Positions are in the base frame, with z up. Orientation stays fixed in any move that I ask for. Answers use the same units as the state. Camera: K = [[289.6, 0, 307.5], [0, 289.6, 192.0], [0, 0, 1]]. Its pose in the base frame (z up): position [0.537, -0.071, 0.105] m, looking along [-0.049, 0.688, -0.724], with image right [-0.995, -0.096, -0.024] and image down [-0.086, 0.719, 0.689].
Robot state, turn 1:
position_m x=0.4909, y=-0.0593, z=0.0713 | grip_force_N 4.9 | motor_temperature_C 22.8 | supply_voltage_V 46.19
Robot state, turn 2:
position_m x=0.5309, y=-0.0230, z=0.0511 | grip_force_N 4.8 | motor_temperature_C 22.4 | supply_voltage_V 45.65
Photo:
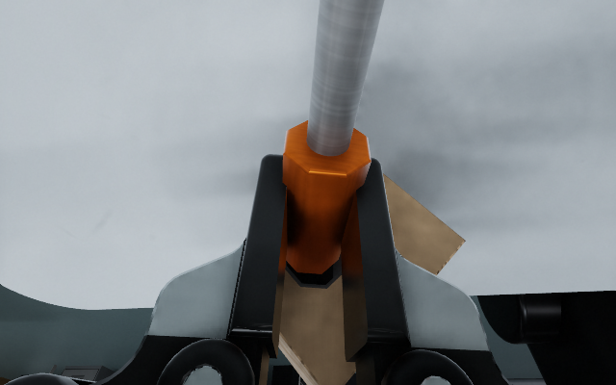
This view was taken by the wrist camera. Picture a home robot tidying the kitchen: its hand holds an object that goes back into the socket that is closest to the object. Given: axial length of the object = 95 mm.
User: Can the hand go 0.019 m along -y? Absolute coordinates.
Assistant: x=0.5309, y=-0.0420, z=0.0511
